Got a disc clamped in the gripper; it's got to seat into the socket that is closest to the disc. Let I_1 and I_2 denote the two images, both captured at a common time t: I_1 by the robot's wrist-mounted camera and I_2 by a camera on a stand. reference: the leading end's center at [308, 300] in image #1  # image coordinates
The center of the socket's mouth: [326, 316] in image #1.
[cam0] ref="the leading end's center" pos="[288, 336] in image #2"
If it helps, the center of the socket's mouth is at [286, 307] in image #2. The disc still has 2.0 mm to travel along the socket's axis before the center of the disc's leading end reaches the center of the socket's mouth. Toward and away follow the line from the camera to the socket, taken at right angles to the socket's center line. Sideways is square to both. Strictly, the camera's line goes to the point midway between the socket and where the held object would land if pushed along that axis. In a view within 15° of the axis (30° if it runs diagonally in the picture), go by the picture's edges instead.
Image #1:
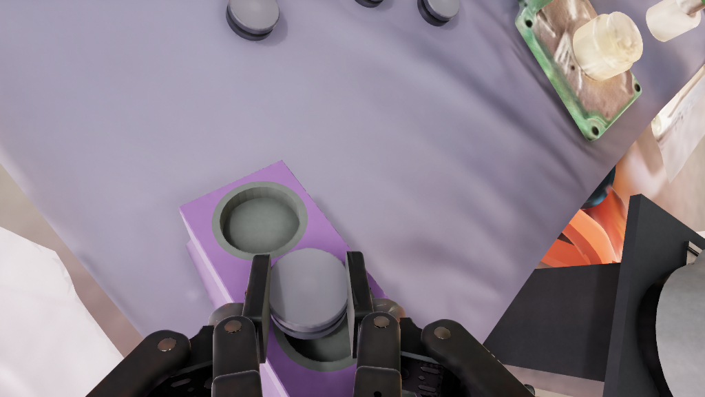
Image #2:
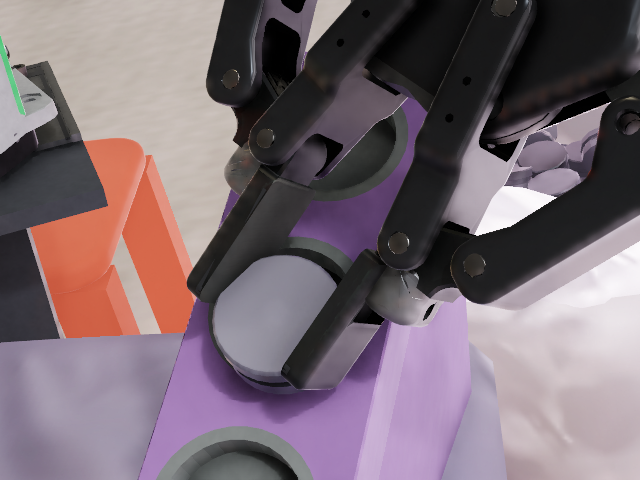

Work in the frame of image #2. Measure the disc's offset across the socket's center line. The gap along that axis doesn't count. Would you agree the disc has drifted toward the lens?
Yes
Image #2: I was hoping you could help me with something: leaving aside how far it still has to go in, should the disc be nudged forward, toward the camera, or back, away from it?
back
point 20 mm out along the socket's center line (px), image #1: [328, 297]
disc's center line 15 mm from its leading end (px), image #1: [308, 285]
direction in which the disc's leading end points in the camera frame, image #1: [-0.07, 0.58, 0.81]
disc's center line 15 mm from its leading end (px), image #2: [276, 313]
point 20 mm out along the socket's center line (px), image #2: [271, 274]
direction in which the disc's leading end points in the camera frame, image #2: [0.16, 0.47, 0.87]
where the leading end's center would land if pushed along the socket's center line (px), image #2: [289, 339]
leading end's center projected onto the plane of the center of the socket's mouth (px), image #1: [308, 302]
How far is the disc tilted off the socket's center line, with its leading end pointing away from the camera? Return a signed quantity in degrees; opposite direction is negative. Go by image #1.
0
